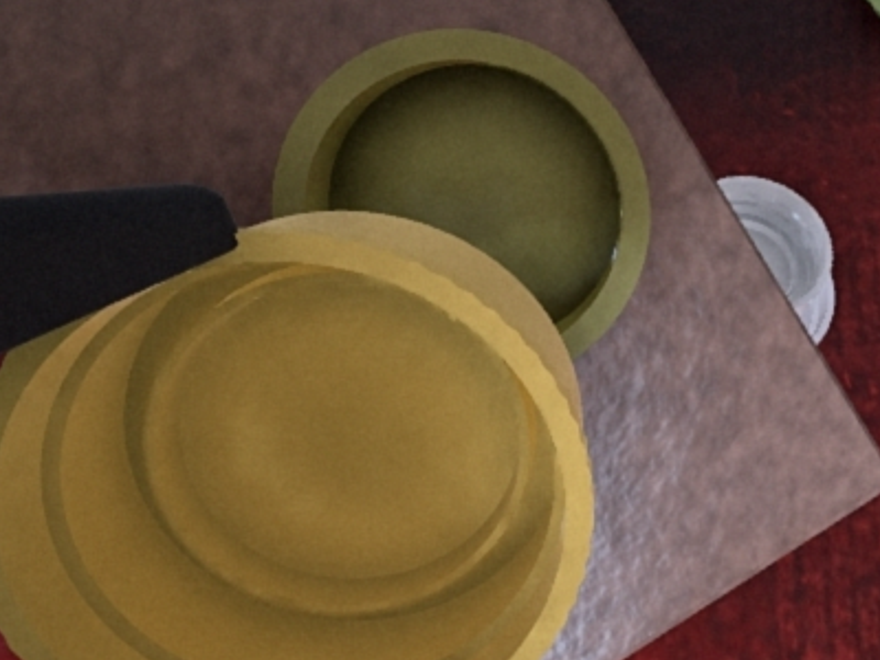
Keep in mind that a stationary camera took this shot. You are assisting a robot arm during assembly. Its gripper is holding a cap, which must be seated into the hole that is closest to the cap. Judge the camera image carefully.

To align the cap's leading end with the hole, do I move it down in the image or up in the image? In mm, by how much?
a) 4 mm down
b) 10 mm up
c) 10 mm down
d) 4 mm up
b

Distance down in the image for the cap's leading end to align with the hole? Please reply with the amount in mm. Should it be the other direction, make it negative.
-10

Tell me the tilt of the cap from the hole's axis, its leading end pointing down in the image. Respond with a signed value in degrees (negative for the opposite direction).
-4

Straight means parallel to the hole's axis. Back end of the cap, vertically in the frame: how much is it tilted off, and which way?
4°, down

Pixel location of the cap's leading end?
[361, 423]

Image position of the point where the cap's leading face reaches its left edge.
[122, 434]

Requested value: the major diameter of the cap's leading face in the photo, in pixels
462 px

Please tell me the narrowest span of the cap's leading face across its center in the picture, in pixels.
409 px

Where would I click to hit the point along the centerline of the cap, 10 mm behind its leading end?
[311, 495]

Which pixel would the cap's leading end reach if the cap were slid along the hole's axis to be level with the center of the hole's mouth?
[452, 311]
